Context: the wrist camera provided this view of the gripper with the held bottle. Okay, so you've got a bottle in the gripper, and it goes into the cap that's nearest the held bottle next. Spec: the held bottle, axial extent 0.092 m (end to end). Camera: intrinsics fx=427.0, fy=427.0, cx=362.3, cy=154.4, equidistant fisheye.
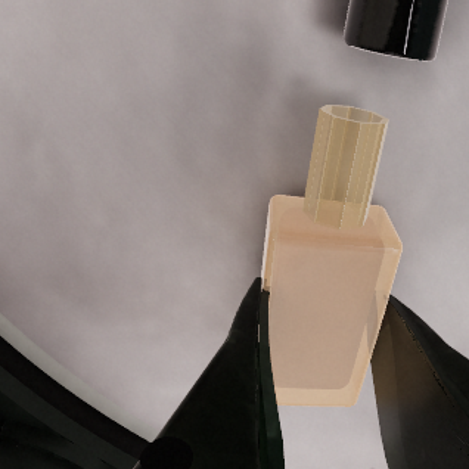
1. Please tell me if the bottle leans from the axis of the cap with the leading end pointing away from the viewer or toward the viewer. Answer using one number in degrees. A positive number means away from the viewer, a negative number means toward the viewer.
3

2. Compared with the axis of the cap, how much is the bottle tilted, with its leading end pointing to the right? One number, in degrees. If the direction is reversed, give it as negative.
1

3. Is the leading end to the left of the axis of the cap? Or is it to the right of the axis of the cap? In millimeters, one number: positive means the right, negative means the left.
-4.9

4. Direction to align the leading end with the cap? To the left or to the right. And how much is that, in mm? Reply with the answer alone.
4.9 mm right

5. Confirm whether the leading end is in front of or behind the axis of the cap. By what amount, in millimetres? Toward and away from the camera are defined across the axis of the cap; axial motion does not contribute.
Unclear from this view: somewhere between 3.0 mm in front and 11.0 mm behind. A closer look or another angle would help.
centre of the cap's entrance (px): [388, 51]
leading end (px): [354, 114]
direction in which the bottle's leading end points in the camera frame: [0.19, -0.93, -0.30]
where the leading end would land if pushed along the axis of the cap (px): [367, 47]
